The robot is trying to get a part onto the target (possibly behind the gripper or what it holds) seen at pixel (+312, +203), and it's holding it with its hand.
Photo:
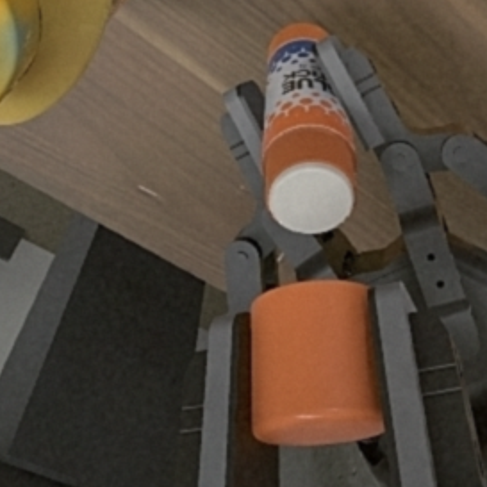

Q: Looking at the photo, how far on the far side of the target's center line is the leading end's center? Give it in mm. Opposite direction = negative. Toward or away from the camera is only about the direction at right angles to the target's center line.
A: -1
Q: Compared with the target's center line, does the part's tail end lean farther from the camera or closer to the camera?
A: Farther
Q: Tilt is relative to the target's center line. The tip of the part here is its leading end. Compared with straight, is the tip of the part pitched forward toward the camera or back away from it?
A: The tip is pitched forward toward the camera.
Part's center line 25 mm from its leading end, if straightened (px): [323, 413]
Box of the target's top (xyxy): [269, 167, 354, 236]
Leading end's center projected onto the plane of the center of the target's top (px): [308, 201]
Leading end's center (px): [315, 304]
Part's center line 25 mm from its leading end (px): [325, 435]
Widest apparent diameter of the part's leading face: 129 px
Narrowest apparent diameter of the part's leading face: 45 px
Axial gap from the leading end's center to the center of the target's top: 35 mm
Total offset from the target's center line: 1 mm
